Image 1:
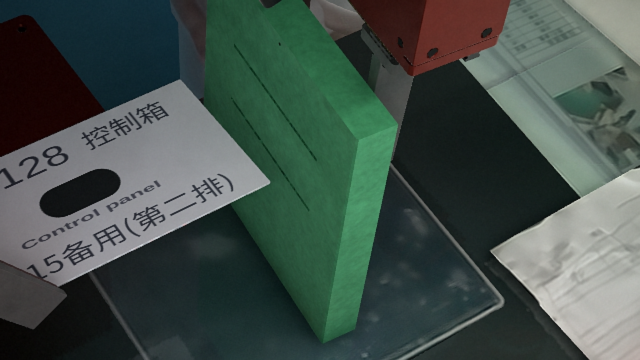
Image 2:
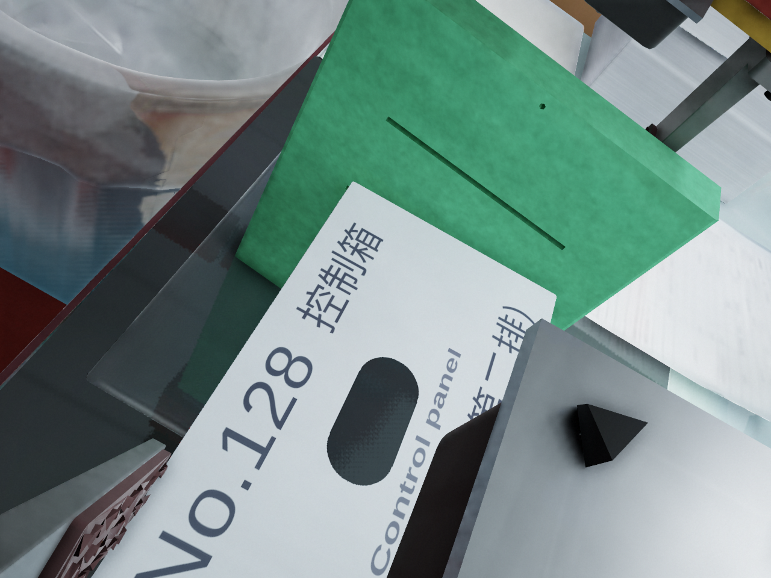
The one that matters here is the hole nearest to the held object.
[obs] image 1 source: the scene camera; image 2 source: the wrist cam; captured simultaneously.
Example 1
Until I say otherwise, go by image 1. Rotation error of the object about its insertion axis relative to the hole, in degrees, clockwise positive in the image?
-5

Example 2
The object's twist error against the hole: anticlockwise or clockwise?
The twist error is anticlockwise.

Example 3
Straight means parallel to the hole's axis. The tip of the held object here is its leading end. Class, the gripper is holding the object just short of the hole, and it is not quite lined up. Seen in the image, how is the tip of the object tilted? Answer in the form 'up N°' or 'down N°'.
up 4°

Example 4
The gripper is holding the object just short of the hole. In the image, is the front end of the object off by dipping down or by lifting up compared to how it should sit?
up

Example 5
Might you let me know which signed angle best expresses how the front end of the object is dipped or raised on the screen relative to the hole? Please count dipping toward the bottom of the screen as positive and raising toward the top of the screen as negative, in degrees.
-4°

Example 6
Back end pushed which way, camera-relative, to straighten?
Away from the camera.

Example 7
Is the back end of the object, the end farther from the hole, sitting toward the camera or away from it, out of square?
Toward the camera

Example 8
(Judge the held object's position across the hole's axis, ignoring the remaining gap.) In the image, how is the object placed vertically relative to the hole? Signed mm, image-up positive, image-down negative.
-4.2 mm

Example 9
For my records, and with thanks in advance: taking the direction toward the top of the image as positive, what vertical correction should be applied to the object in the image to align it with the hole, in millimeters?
+4.2 mm
